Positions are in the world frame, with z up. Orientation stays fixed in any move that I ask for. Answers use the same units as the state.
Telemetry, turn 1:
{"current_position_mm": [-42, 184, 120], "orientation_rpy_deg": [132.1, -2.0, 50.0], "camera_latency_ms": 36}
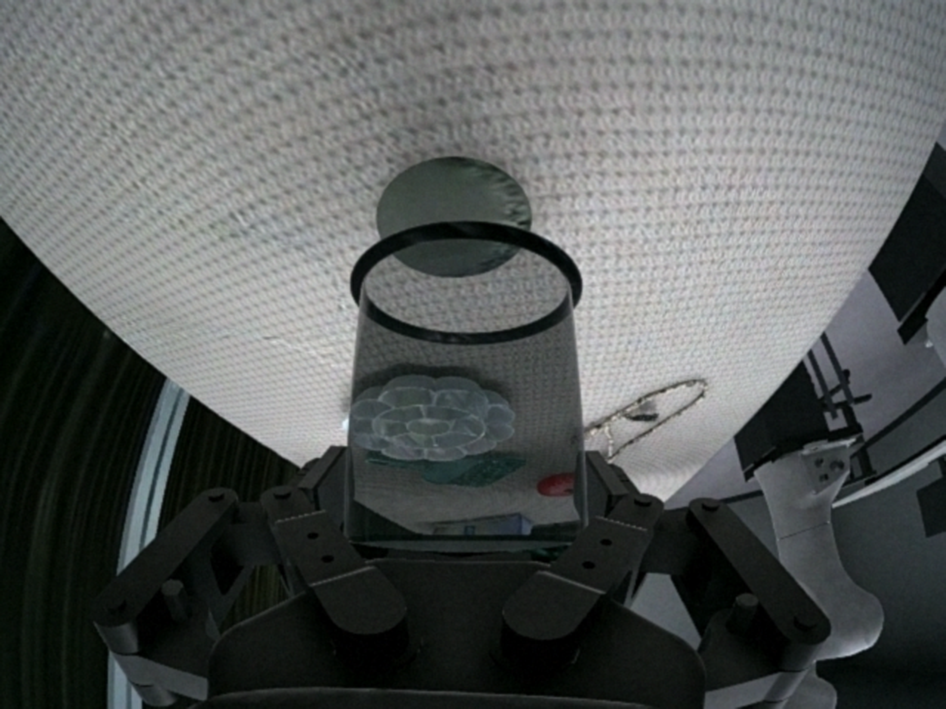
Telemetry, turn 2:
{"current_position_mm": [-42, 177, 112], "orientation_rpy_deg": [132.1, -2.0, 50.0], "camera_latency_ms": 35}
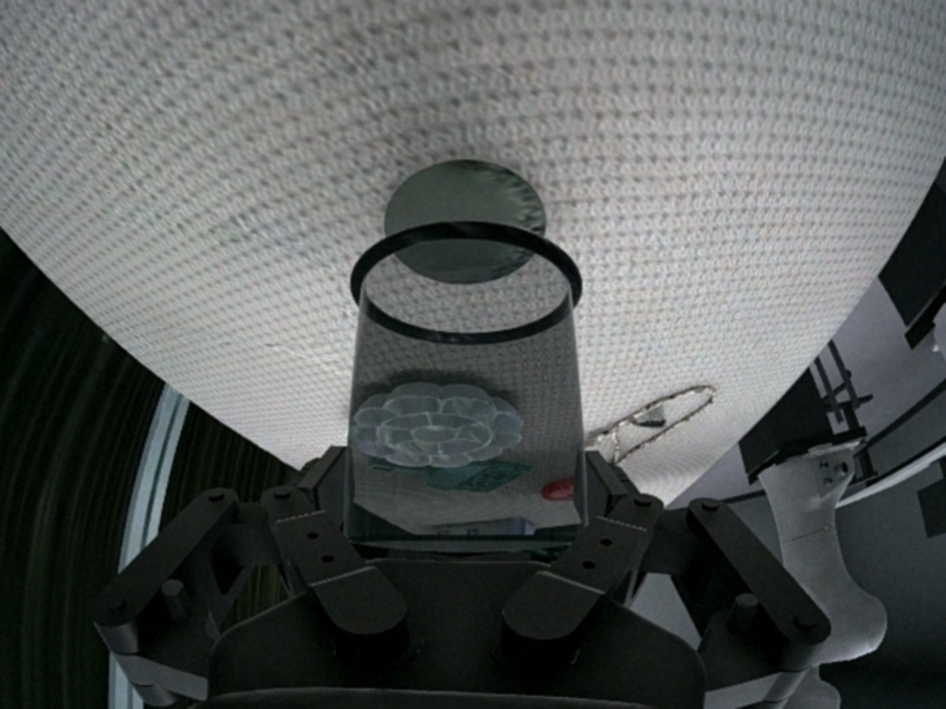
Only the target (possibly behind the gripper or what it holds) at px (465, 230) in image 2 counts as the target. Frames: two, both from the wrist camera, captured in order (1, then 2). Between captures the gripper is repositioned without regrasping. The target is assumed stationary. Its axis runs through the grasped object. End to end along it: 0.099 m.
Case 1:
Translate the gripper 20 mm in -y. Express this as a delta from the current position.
[0, -20, 0]
